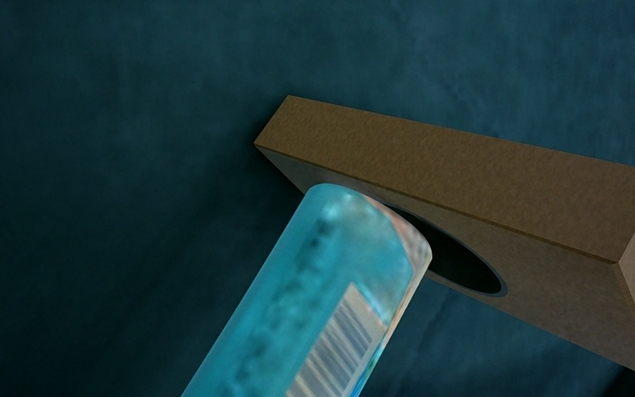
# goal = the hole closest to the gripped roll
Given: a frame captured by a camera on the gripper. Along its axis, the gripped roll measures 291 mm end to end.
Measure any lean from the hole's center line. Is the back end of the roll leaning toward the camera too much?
Yes
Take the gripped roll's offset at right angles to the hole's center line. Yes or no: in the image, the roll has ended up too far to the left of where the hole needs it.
Yes
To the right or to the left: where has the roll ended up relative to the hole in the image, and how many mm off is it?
To the left, 19.6 mm
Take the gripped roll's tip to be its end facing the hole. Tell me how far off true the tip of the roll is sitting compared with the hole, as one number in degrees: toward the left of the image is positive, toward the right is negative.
3°
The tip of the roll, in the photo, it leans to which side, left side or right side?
left
